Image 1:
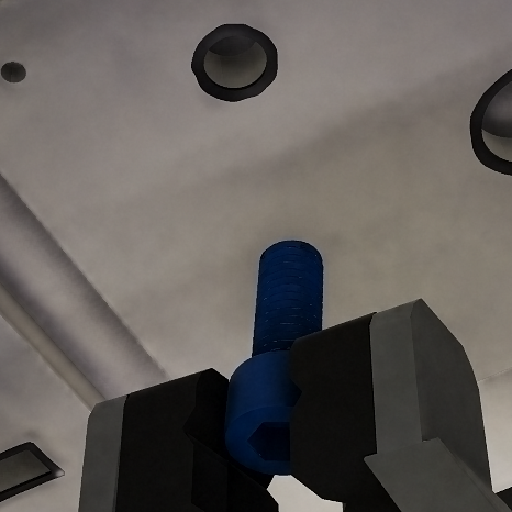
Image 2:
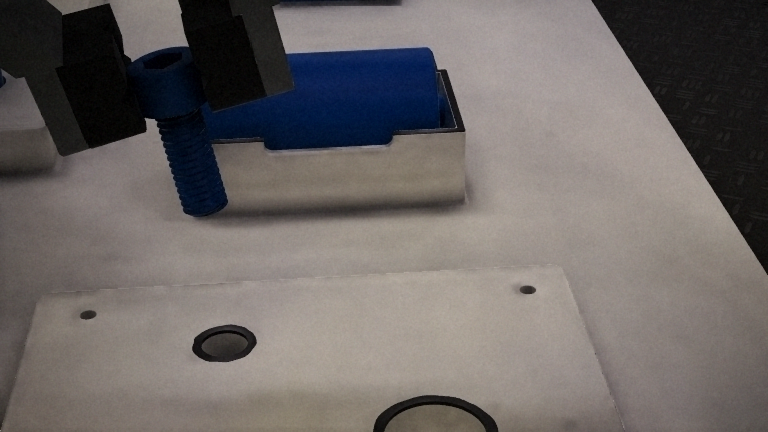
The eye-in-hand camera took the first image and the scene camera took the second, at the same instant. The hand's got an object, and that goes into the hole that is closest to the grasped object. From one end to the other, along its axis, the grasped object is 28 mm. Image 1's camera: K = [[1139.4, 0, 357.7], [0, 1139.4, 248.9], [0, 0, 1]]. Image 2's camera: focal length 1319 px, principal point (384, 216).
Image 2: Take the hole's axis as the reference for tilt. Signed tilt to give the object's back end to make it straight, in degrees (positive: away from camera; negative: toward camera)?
-3°

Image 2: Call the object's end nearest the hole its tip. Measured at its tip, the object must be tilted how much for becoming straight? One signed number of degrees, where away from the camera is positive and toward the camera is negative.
+3°

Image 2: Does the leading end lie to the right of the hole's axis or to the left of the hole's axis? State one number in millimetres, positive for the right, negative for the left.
-1.1

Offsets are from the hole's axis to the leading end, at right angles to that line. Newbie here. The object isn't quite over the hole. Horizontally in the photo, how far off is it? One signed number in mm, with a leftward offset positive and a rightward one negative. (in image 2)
+1.1 mm

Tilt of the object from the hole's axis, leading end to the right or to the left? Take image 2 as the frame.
Right

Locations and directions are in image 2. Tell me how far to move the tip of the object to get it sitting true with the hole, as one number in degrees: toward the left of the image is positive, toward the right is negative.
10°

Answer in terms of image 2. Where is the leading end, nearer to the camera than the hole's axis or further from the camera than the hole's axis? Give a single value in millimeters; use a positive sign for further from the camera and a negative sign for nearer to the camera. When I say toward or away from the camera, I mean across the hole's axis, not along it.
-8.7

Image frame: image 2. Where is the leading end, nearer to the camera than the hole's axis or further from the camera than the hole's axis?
Nearer
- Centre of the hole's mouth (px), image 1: (235, 63)
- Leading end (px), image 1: (291, 263)
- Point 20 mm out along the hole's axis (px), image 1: (251, 143)
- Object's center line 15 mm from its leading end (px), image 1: (286, 352)
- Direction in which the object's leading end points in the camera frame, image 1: [-0.01, -0.69, 0.73]
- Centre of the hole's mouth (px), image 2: (224, 343)
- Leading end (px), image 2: (205, 206)
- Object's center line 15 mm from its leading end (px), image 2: (183, 130)
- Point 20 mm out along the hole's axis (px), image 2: (216, 254)
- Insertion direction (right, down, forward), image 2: [0.02, 0.88, 0.48]
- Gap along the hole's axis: 35.0 mm
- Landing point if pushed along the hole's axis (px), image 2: (221, 369)
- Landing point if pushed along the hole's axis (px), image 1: (259, 109)
